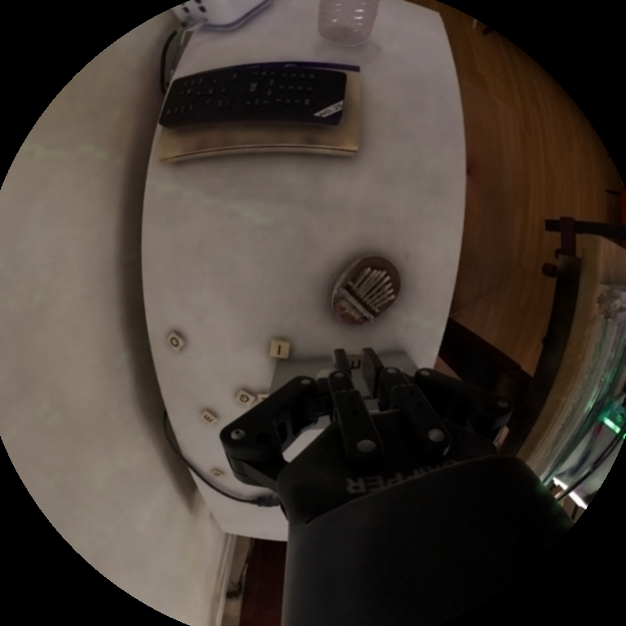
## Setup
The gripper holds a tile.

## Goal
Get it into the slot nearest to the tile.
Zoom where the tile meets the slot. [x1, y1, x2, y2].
[300, 320, 400, 420]
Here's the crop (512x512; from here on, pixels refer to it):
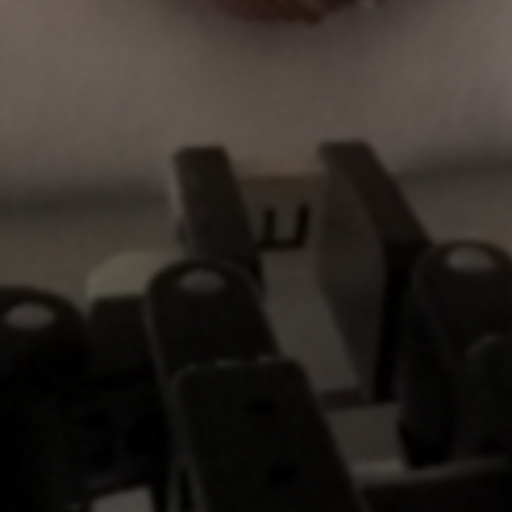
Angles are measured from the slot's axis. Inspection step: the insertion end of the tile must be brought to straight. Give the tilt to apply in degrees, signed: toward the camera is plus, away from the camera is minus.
8°
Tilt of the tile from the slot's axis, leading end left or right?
left
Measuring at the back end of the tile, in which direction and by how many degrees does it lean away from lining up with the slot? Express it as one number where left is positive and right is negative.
-4°
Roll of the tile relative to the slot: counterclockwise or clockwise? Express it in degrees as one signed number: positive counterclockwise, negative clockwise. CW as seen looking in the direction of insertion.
0
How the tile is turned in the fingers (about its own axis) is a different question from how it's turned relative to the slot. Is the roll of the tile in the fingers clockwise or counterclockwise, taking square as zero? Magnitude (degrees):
0°
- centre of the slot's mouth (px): [330, 400]
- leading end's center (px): [261, 271]
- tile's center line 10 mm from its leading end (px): [266, 219]
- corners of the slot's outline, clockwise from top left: [266, 397], [386, 383], [394, 403], [271, 418]
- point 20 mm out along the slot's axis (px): [336, 296]
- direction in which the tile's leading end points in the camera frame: [0.02, 0.90, 0.44]
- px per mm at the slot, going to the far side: 3.9
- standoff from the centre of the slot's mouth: 24.5 mm
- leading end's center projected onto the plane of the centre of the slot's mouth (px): [259, 399]
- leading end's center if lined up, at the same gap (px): [337, 271]
